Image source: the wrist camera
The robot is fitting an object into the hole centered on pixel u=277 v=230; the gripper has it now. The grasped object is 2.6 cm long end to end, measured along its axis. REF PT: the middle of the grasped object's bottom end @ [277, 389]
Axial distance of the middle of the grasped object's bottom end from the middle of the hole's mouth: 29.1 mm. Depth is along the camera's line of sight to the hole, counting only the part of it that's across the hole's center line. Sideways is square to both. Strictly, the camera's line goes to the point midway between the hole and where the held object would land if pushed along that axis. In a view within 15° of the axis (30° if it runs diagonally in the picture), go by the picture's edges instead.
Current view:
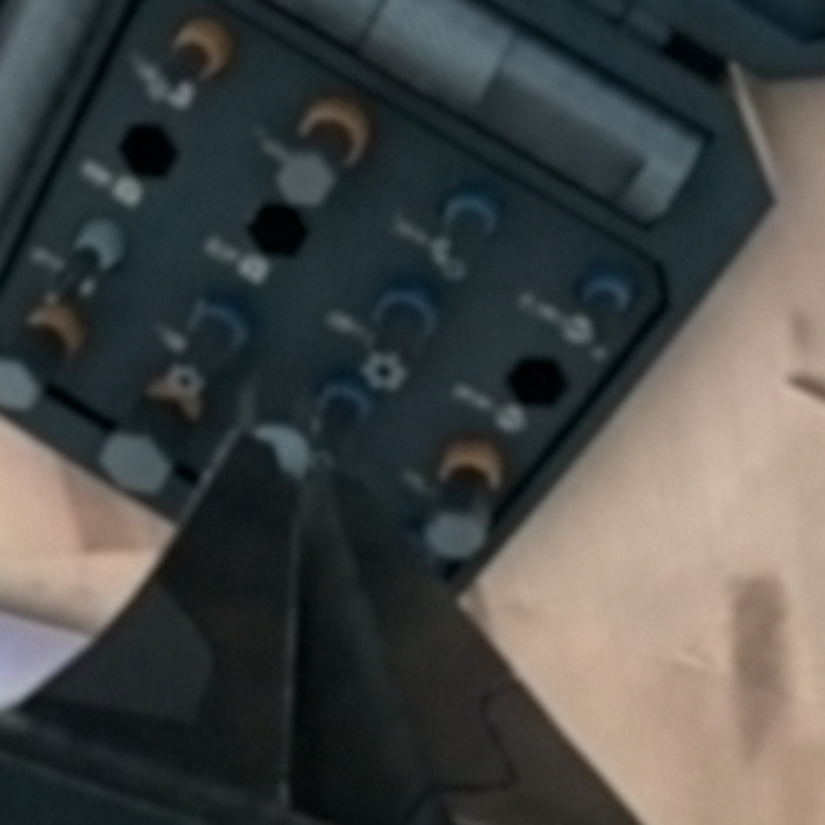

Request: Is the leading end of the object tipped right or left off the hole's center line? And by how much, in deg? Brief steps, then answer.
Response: Leading end at [277, 389]
10 mm back along its center line: [274, 454]
If it were straight, that would be at [248, 445]
The difference has a component of 27.8 px right
At about 10.87 px/mm, that's 27.8 / 10.87 = 2.6 mm
Its rear end leans asin(2.6 / 10) = 15° that way, so its leading end points left
Answer: 15° left
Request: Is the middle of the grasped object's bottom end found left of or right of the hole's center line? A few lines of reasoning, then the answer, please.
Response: Leading end at [277, 389], hole at [277, 230]
Gap along the axis ≈ 29.1 mm
Pushed straight in, it lands at [343, 261]
Its miss has a component of 72.5 px right
Scale that way ≈ 8.53 px/mm
Offset = 72.5 / 8.53 = 8.5 mm
Answer: Right
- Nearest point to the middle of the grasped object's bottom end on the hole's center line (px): [199, 352]
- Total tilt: 15°
